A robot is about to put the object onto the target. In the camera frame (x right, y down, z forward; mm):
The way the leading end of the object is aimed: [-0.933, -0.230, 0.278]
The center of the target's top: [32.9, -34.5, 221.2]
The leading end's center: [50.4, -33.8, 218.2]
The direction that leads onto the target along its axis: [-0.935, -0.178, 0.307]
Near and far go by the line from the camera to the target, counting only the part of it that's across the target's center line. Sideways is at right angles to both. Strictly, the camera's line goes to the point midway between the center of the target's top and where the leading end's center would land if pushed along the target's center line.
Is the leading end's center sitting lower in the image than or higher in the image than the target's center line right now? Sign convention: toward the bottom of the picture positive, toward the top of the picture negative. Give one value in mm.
-2.2
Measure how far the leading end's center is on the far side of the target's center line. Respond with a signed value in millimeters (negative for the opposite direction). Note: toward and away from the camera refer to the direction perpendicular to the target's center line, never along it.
2.9
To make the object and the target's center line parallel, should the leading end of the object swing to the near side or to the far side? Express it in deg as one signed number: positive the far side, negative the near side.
1
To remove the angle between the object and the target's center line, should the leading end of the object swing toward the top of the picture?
no
